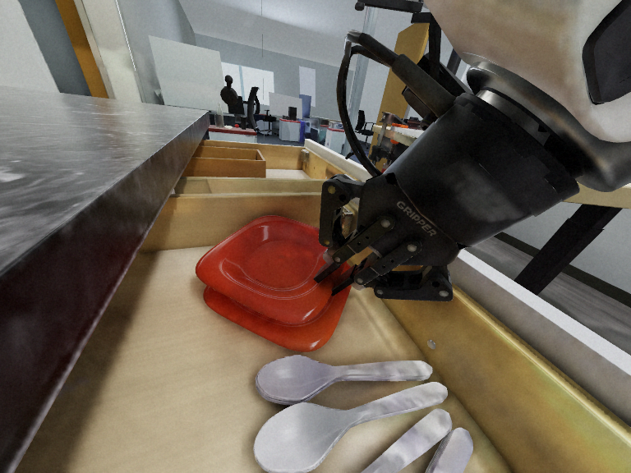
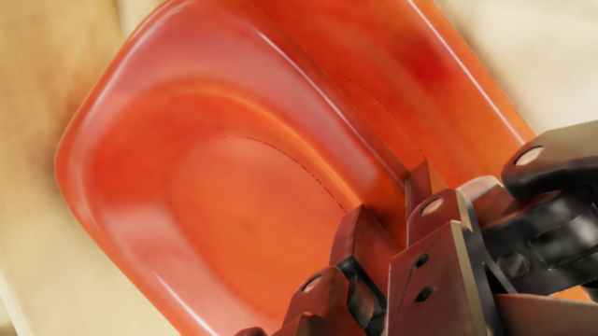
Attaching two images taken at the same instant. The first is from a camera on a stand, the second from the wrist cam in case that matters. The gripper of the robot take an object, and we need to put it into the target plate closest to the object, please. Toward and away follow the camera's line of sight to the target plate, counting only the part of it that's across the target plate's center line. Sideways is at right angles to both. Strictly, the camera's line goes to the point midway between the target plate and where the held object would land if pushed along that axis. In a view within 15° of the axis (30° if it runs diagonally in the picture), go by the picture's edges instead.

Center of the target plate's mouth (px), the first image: [287, 276]
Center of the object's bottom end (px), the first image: [280, 261]
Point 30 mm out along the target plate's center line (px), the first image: [288, 258]
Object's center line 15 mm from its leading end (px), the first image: [280, 252]
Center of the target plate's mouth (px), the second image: [313, 195]
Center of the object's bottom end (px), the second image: [266, 234]
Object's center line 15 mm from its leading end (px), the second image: [242, 262]
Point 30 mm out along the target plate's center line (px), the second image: [266, 242]
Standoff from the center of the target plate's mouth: 20.3 mm
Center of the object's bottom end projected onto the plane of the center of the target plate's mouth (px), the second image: [297, 204]
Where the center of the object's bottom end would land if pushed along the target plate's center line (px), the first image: [280, 273]
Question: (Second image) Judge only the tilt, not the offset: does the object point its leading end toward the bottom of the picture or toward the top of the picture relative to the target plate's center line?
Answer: Up
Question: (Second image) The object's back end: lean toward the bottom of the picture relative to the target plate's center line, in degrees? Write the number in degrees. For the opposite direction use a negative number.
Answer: 4
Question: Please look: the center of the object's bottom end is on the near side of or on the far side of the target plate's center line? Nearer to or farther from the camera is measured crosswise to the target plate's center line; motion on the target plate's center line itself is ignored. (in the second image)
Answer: Far side
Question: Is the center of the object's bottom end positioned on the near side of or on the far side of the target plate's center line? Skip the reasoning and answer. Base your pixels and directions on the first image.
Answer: Far side
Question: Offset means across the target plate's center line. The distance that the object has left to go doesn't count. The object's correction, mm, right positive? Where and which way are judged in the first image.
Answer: 8.9 mm
